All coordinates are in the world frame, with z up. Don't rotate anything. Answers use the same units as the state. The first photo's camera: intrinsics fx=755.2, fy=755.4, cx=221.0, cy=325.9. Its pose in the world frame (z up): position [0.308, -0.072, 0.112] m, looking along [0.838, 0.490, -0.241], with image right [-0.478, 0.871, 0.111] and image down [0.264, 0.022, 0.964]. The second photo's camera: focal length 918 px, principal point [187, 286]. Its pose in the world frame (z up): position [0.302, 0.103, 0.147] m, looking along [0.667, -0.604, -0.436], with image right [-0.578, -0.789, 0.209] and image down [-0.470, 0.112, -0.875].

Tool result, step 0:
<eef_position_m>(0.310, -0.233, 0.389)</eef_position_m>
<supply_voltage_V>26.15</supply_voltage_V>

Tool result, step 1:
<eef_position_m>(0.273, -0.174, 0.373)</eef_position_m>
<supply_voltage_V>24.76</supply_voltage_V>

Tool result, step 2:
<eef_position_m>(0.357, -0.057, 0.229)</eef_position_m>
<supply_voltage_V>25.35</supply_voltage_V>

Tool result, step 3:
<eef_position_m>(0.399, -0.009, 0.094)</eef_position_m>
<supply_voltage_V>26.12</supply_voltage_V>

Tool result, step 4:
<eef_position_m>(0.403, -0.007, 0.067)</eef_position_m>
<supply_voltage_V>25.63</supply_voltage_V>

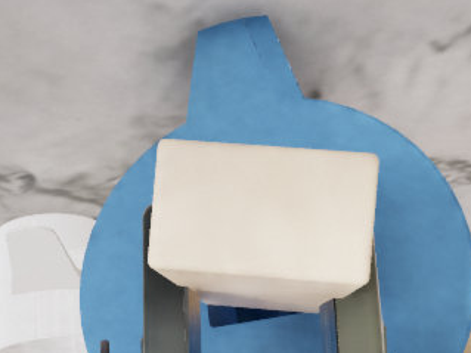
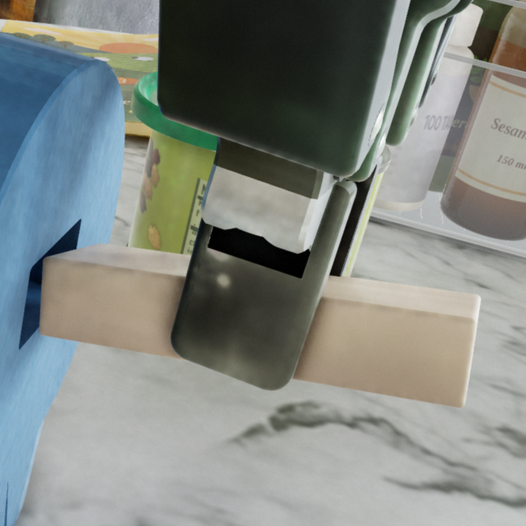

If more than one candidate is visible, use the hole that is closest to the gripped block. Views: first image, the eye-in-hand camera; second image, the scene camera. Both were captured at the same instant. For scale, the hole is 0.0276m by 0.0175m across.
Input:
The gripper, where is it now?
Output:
(0.403, -0.007, 0.067)
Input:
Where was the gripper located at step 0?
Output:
(0.310, -0.233, 0.389)
